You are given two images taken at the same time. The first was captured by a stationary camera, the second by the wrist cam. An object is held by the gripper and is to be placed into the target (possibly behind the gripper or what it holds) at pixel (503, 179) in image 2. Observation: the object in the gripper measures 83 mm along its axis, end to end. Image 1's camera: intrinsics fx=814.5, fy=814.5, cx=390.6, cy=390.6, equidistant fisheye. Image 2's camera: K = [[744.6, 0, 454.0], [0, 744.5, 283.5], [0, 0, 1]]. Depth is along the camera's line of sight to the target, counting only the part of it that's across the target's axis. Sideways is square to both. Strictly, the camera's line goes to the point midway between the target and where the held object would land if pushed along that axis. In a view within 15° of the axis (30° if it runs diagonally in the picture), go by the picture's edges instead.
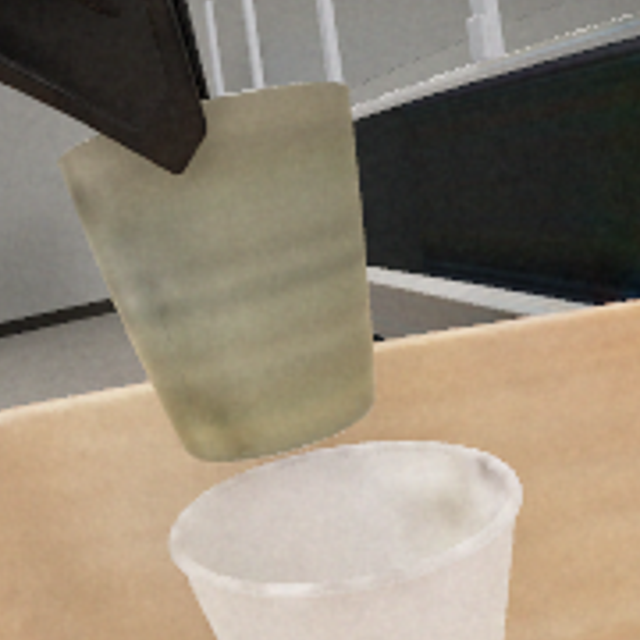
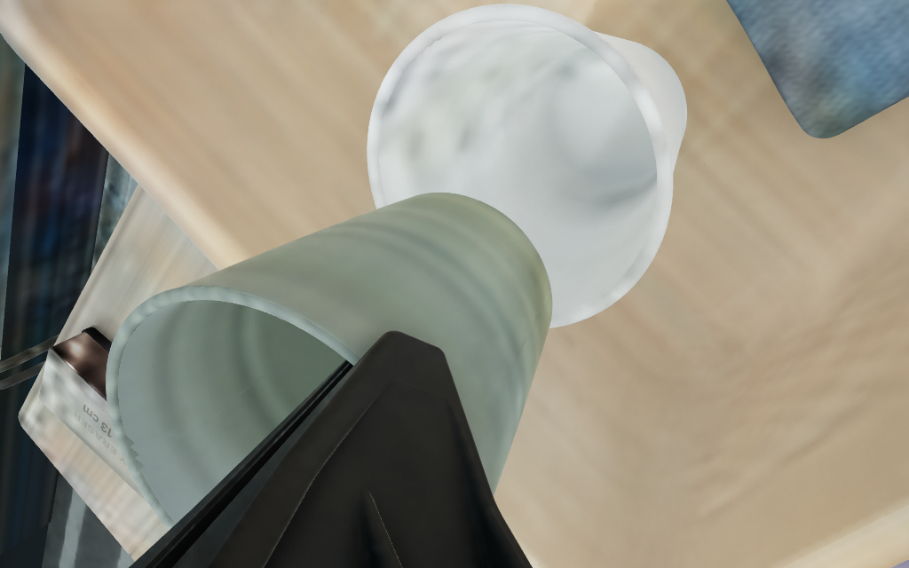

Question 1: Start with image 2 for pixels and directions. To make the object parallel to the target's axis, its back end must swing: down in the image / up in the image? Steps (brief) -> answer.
Leading end at x=459, y=284
20 mm back along its center line: x=425, y=319
If it were straight, that would be at x=422, y=313
The difference has a component of 7.3 px down in the image
At about 4.06 px/mm, that's 7.3 / 4.06 = 1.8 mm
Its back end leans asin(1.8 / 20) = 5° that way, so its leading end points up in the image
So: Up

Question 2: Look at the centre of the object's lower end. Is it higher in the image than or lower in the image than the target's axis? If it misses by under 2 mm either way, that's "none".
Lower

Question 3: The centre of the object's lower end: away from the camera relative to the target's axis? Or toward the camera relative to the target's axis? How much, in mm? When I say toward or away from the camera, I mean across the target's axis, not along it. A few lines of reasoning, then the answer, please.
Image 2: leading end at x=459, y=284, target at x=503, y=179
Image 1: leading end at x=281, y=427, target at x=342, y=501
Let g be the gap along the axis, d the offset away from image 2's camera, and s the offset downward in image 2
s ≈ 16.8 mm
In image 2 it looks 23.7 mm out along the axis: 0.47 g + 0.88 d - 0.08 s = 23.7
In image 1 it looks 22.2 mm out along the axis: 0.92 g + 0.38 d + 0.06 s = 22.2
Solving: g = 14.5 mm, d = 20.7 mm
So: Away, 20.7 mm
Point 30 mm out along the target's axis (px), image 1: x=323, y=384
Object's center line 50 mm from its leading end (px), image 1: x=233, y=245
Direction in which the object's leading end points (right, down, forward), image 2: [0.42, -0.43, 0.80]
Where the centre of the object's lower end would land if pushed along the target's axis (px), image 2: x=482, y=266
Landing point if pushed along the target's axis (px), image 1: x=290, y=477
